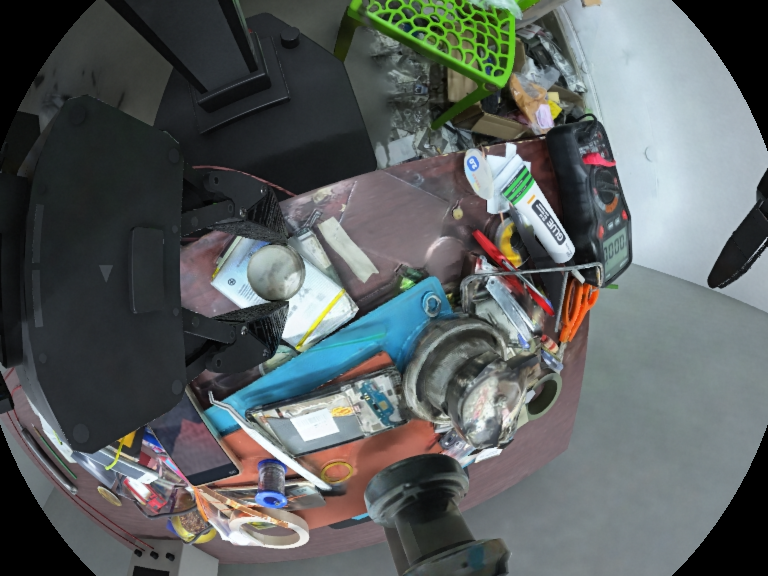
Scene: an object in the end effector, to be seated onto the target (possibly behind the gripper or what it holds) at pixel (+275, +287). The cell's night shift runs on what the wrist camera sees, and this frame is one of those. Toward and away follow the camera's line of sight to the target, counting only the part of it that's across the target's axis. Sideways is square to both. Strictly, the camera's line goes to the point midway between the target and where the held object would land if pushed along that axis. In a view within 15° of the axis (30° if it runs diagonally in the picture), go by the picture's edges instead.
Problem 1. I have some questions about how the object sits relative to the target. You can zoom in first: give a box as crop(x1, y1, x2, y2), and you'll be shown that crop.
crop(140, 80, 460, 400)
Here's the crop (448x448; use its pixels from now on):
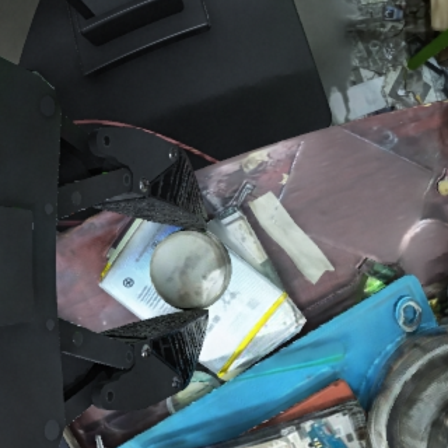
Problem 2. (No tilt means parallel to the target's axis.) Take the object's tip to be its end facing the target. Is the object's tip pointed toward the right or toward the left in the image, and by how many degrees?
Toward the right, 6°
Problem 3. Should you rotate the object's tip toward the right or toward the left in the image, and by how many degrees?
Toward the left, 6°
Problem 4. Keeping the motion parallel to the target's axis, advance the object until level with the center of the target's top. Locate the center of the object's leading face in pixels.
[196, 263]
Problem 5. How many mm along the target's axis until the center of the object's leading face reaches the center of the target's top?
Can't tell exactly at this size: probably 0 to 22 mm. A closer look would settle it.
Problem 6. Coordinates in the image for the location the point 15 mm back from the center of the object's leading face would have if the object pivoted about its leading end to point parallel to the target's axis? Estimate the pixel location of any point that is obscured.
[188, 276]
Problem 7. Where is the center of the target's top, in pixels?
[189, 290]
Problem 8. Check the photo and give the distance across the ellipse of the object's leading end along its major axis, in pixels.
80
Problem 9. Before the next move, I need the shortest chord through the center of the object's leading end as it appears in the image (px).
77
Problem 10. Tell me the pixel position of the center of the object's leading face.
[192, 269]
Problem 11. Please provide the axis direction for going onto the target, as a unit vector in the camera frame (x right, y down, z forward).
[-0.23, -0.28, 0.93]
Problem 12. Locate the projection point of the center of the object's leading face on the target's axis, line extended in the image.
[185, 297]
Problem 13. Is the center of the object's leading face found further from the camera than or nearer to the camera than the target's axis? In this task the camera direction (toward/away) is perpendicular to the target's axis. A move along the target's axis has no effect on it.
nearer
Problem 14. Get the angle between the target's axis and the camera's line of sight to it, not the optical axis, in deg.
18
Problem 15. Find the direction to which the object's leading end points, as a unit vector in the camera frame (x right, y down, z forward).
[-0.25, -0.05, 0.97]
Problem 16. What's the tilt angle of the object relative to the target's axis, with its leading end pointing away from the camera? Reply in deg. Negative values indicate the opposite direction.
12
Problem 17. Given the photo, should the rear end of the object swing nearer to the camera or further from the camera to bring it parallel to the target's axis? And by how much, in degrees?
12 degrees further
